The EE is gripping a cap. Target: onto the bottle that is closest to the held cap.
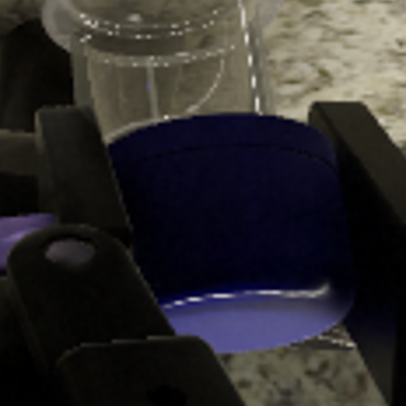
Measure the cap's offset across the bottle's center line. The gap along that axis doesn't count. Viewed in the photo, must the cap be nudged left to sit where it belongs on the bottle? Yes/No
Yes

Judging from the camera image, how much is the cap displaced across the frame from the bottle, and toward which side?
3.6 mm toward the right
